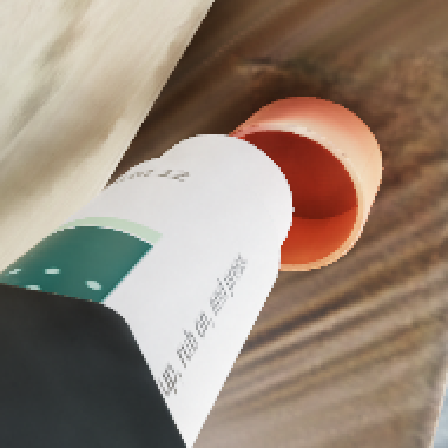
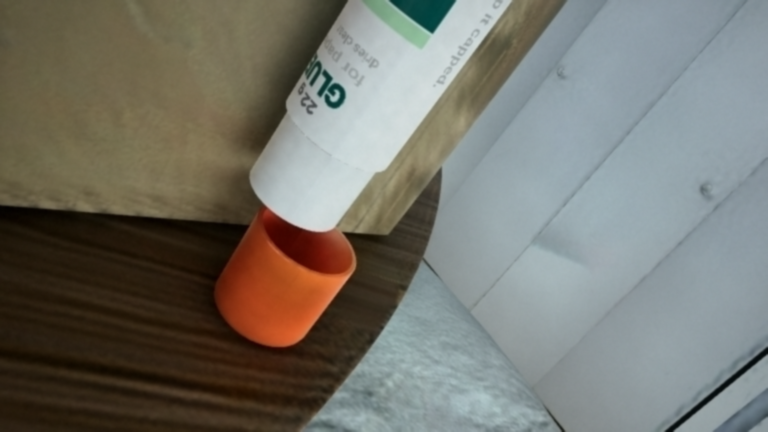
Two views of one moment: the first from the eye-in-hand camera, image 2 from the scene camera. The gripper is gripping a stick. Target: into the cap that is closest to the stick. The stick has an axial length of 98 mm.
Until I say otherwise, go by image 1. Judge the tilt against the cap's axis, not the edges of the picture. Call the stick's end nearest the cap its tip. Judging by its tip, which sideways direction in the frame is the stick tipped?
Left
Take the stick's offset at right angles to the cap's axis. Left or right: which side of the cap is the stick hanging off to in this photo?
left
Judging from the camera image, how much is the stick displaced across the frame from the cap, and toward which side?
8.3 mm toward the left
